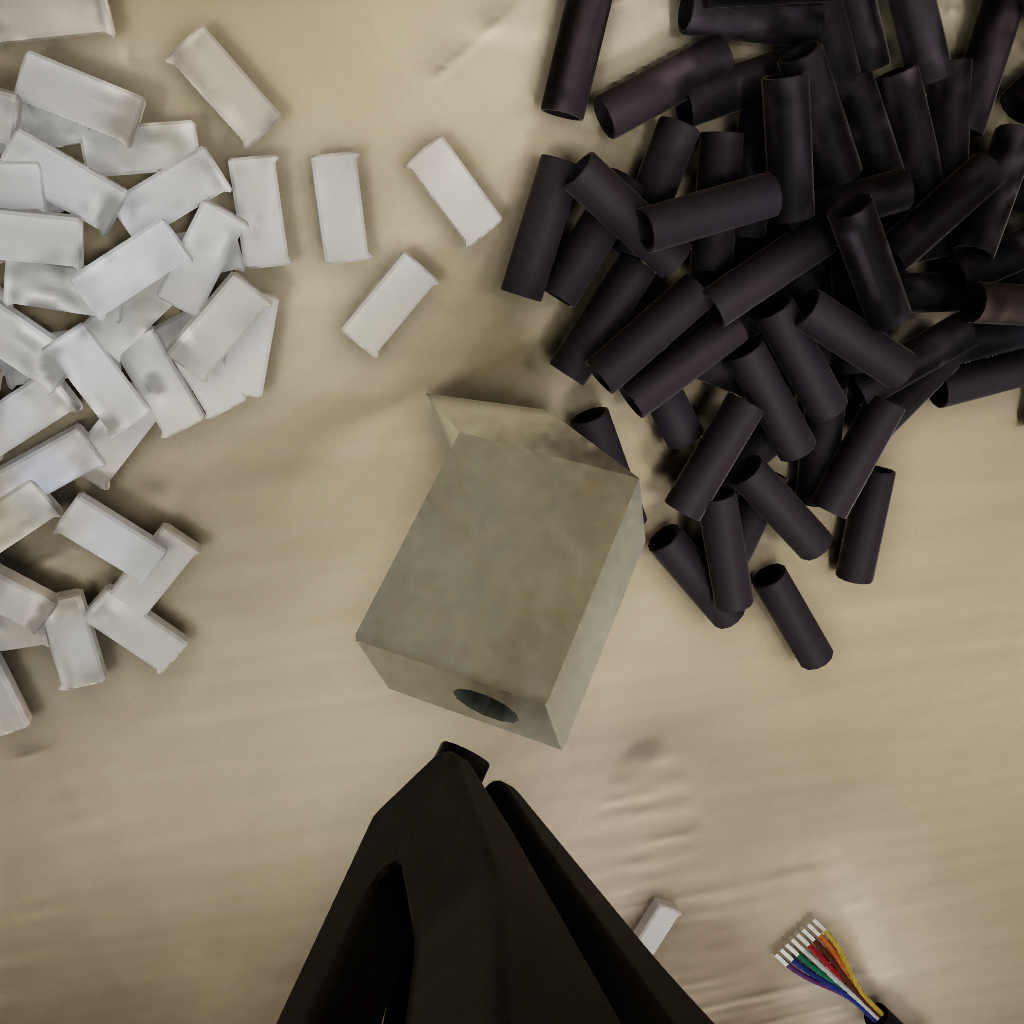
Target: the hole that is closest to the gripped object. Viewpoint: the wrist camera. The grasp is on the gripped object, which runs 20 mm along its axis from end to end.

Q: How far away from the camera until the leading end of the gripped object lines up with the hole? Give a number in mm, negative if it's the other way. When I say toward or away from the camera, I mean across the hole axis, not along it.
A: -4.6

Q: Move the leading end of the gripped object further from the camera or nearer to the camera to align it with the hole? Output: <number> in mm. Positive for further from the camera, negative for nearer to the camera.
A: -4.6

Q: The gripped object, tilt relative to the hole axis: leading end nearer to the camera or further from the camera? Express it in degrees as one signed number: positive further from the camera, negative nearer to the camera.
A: -4

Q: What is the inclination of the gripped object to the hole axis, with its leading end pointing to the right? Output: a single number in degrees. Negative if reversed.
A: 2
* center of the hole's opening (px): (485,705)
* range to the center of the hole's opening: 12.9 cm
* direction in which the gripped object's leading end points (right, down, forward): [0.42, -0.83, 0.36]
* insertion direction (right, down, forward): [0.38, -0.82, 0.43]
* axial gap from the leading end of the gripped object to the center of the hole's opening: 5.1 mm
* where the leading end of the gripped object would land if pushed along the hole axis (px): (482,715)
